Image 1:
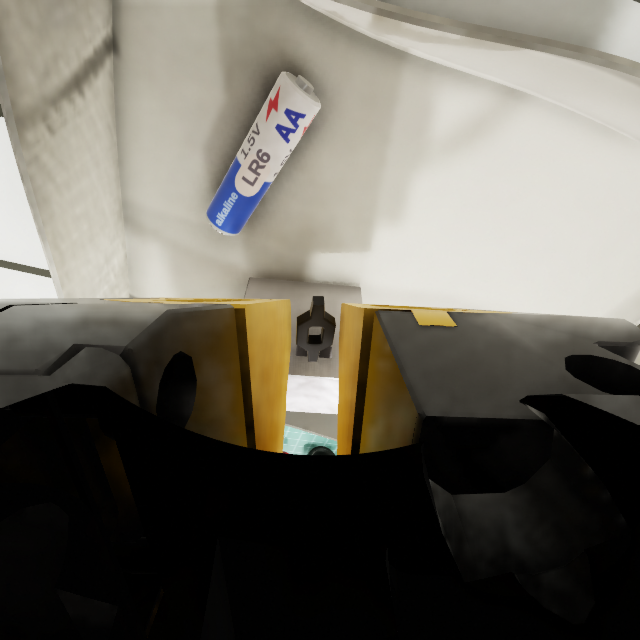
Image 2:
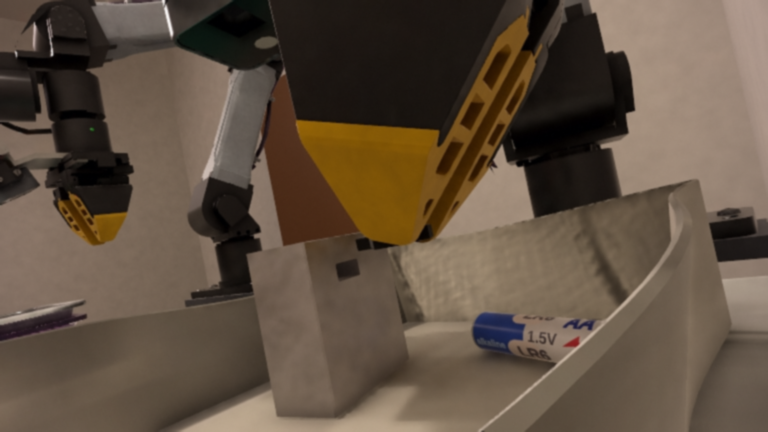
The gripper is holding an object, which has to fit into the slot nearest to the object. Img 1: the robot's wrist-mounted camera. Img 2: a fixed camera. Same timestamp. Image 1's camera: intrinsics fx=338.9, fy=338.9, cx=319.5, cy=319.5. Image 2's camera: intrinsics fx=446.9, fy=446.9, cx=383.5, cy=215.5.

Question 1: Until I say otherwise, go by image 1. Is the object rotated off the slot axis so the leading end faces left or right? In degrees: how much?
Right, 1°
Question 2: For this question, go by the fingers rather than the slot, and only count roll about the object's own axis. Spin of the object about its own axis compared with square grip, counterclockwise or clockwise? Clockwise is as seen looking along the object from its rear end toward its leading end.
Counterclockwise
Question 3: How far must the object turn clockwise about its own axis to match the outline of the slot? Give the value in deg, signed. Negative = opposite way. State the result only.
4
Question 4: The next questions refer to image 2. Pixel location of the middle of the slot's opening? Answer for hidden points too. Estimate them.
[348, 269]
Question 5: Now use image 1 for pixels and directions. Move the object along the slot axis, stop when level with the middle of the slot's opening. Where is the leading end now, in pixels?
[310, 367]
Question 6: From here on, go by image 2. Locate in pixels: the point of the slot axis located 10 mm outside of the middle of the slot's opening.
[375, 265]
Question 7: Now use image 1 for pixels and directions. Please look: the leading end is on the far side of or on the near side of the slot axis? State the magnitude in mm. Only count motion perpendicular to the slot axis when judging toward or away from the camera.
Near side, 7.1 mm
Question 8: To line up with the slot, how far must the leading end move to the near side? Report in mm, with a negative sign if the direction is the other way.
-7.1
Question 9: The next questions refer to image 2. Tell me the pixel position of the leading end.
[359, 244]
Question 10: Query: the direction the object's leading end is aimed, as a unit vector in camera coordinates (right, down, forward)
[-0.87, 0.19, 0.46]
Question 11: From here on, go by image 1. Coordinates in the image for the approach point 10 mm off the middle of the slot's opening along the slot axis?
[316, 330]
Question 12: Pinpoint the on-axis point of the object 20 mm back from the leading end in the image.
[317, 311]
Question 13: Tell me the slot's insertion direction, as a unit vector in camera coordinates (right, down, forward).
[-0.10, 0.71, 0.70]
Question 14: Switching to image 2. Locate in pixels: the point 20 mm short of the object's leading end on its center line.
[417, 233]
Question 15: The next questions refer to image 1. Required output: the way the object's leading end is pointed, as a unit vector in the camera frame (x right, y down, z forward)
[-0.09, 0.72, 0.69]
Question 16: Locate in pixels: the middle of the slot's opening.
[314, 350]
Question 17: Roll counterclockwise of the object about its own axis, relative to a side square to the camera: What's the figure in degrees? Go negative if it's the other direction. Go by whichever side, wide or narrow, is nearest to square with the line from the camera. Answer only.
8
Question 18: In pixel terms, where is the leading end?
[312, 357]
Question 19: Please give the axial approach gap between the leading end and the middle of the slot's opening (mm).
5.1 mm
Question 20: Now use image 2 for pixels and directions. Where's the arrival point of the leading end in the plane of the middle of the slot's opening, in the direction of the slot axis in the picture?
[345, 246]
